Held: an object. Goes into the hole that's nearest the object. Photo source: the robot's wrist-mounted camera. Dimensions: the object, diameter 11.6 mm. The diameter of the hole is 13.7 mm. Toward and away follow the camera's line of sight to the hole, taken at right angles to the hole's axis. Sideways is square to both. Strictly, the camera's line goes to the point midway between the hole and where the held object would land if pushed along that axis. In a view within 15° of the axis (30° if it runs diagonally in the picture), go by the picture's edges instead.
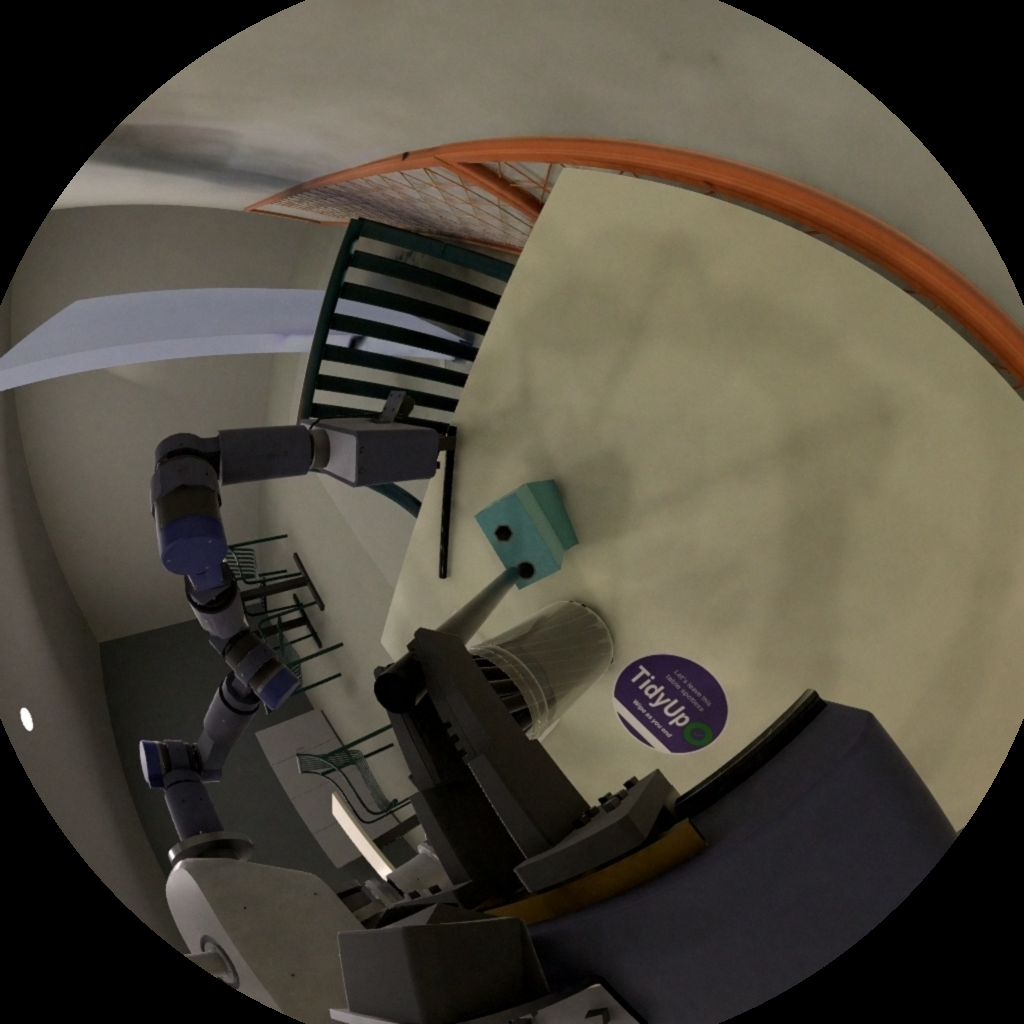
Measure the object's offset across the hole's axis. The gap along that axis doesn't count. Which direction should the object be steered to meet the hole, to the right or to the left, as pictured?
It should be steered to the right.
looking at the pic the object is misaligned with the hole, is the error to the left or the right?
to the left
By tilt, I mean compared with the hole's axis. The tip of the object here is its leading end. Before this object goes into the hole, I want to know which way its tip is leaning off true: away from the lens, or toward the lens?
Away from the lens
